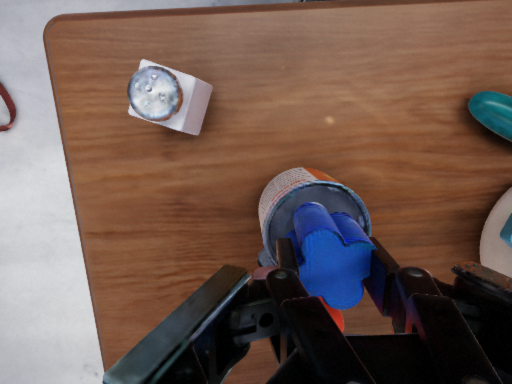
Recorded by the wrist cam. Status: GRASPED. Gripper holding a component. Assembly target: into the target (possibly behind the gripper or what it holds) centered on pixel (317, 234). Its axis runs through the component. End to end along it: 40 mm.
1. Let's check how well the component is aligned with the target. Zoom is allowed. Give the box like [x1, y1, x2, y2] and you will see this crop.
[240, 130, 450, 340]
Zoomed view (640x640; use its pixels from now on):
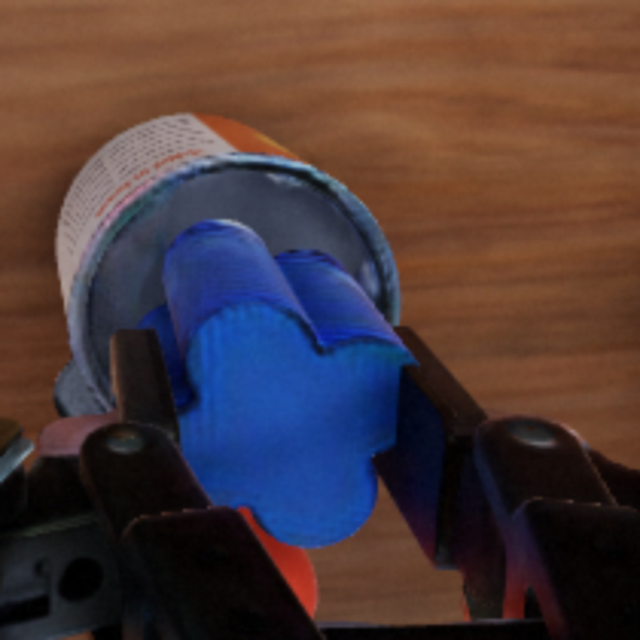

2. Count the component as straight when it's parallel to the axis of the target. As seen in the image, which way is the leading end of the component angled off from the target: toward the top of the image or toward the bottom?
top

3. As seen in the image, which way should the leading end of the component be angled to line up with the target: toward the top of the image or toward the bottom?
bottom

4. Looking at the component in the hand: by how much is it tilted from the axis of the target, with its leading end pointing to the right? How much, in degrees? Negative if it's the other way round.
+3.6

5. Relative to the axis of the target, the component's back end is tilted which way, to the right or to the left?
left
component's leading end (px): [240, 323]
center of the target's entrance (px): [236, 317]
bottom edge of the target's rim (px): [230, 455]
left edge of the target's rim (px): [86, 319]
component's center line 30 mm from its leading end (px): [271, 398]
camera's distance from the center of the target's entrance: 19.7 cm
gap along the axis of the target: 4 mm
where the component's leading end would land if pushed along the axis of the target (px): [235, 316]
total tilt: 4.9 degrees
